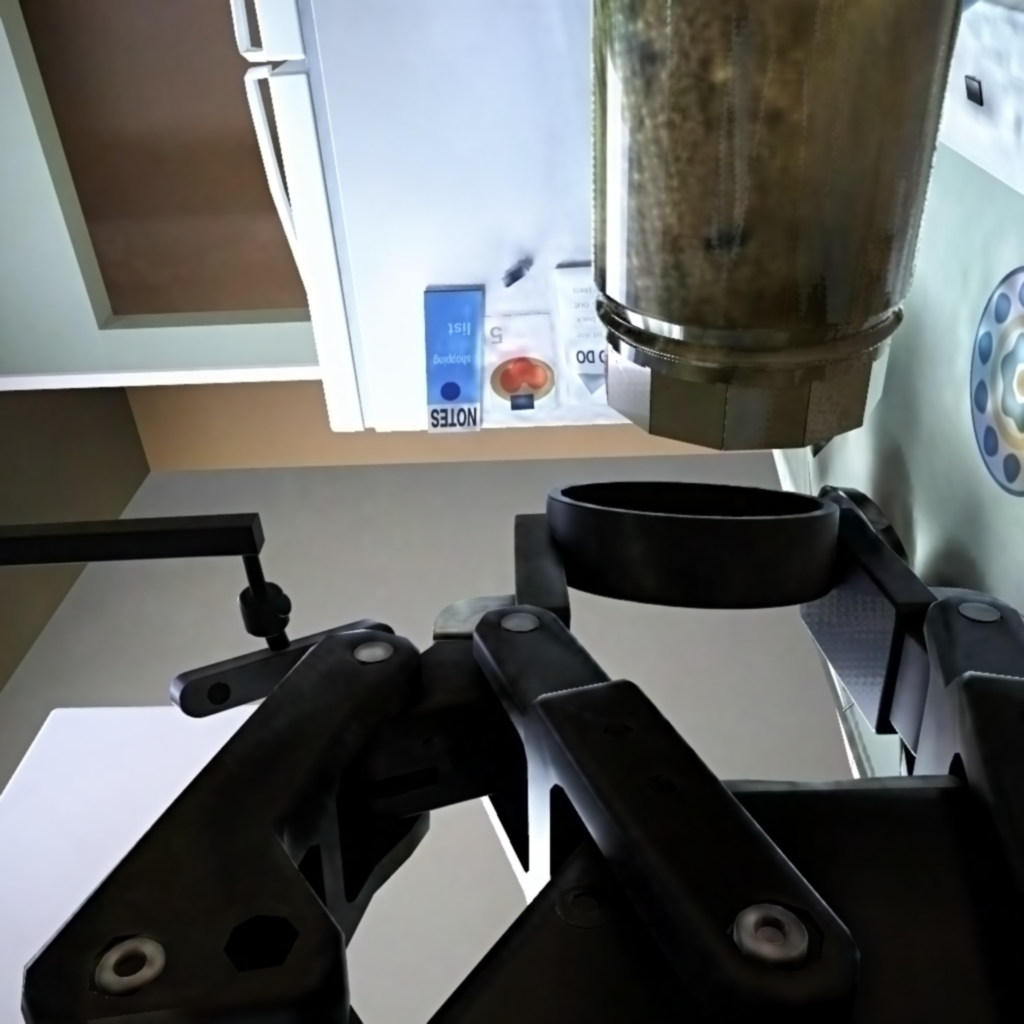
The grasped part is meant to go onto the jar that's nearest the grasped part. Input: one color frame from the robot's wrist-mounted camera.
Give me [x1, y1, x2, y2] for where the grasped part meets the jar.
[450, 120, 1010, 680]
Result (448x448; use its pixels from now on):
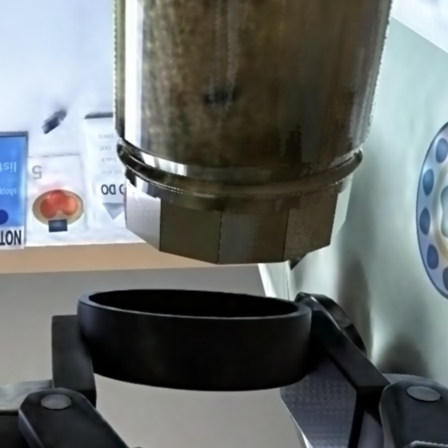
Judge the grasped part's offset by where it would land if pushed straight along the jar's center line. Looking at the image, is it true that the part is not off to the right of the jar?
Yes
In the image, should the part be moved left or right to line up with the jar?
Right
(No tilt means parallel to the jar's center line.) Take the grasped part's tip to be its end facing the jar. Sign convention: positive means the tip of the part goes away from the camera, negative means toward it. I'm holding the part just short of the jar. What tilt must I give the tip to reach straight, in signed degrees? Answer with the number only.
-25
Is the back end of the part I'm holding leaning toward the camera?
Yes.
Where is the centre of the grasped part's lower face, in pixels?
(191, 301)
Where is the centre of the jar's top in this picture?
(229, 211)
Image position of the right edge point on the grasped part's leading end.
(311, 307)
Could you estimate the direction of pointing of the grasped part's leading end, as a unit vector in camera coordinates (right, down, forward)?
[0.03, -0.99, -0.15]
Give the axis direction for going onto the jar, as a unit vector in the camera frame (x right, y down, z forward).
[-0.06, -0.83, -0.55]
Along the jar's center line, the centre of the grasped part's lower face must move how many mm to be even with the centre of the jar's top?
20.7 mm
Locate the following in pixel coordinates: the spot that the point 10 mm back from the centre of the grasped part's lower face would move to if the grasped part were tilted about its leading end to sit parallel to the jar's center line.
(189, 340)
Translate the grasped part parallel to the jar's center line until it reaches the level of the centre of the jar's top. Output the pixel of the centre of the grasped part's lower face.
(196, 211)
